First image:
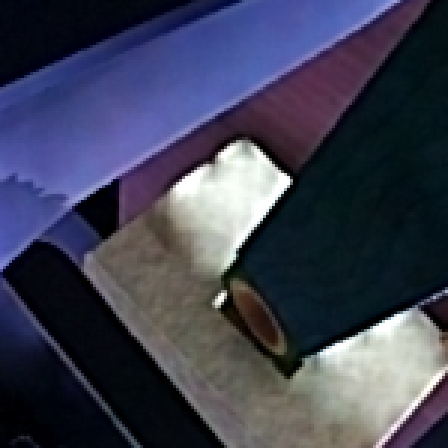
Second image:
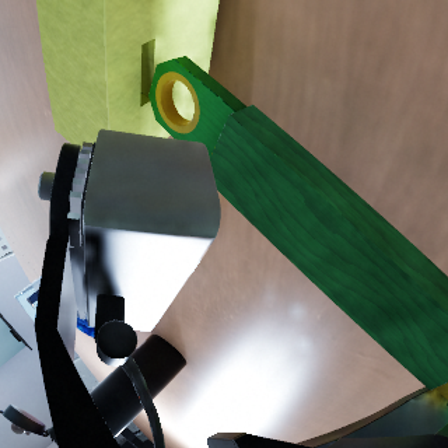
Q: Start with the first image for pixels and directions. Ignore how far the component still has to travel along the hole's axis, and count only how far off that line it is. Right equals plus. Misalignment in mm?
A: -3.1 mm

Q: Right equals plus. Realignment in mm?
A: 3.1 mm

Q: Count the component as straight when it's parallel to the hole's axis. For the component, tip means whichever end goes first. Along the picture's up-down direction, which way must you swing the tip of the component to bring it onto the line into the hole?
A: Downward

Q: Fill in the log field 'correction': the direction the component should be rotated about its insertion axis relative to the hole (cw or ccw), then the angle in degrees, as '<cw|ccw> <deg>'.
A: ccw 8

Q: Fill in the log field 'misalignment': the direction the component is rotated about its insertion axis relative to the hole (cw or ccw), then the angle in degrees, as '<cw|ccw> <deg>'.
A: cw 8

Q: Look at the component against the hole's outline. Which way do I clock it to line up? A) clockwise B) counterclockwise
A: B
